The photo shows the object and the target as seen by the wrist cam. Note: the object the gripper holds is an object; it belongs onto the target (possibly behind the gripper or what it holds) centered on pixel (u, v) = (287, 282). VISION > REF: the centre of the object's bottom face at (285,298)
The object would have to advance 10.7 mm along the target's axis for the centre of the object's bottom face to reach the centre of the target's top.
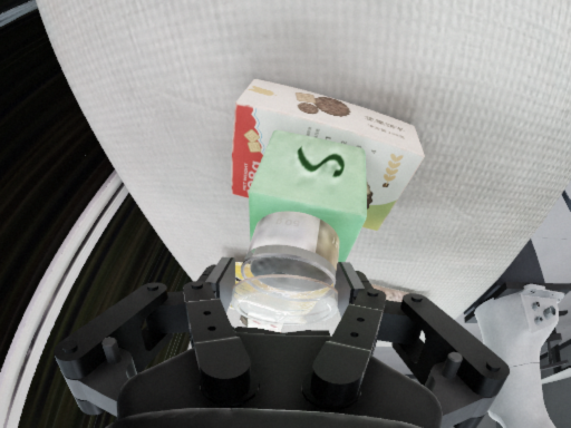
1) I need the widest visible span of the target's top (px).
98 px

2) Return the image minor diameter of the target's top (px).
44 px

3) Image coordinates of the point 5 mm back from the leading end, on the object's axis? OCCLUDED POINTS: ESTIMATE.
(284,306)

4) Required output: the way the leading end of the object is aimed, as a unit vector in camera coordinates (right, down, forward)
[0.05, -0.77, 0.63]

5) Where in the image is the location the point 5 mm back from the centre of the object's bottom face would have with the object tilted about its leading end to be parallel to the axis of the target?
(283,306)

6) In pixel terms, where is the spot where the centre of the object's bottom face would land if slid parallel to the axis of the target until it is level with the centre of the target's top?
(288,282)

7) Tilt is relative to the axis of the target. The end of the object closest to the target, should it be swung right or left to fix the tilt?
It should be swung right.
